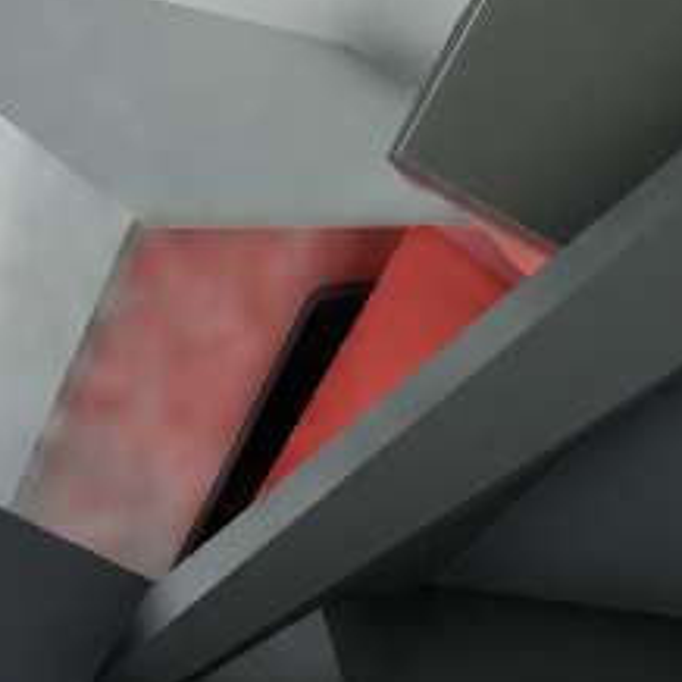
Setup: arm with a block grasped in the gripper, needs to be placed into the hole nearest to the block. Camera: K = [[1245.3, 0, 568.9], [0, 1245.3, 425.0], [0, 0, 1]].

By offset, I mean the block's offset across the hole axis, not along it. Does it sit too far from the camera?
No.
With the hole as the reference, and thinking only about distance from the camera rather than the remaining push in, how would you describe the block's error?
Closer to the camera than the target
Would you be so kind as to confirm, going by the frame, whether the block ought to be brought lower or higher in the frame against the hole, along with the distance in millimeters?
Lower, 9.8 mm
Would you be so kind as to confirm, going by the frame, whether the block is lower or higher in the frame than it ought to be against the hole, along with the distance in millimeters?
Higher, 9.8 mm
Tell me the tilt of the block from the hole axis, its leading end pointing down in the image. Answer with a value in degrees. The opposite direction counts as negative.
-0.6
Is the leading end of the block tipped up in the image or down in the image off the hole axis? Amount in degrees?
0.6° up
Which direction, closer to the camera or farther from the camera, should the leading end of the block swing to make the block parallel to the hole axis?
farther
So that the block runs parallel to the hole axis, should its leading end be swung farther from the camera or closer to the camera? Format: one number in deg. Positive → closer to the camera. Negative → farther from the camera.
-1.6
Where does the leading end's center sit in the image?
[410, 364]
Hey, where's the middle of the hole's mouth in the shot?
[346, 431]
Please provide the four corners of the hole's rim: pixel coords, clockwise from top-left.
[316, 300], [503, 280], [367, 523], [160, 610]
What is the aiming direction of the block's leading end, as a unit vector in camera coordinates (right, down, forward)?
[-0.78, -0.59, 0.21]
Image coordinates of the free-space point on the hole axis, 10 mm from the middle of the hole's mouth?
[416, 486]
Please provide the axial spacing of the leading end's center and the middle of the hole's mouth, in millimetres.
2.8
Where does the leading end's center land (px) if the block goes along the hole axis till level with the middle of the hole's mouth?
[390, 349]
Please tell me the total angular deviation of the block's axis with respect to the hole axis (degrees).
1.8
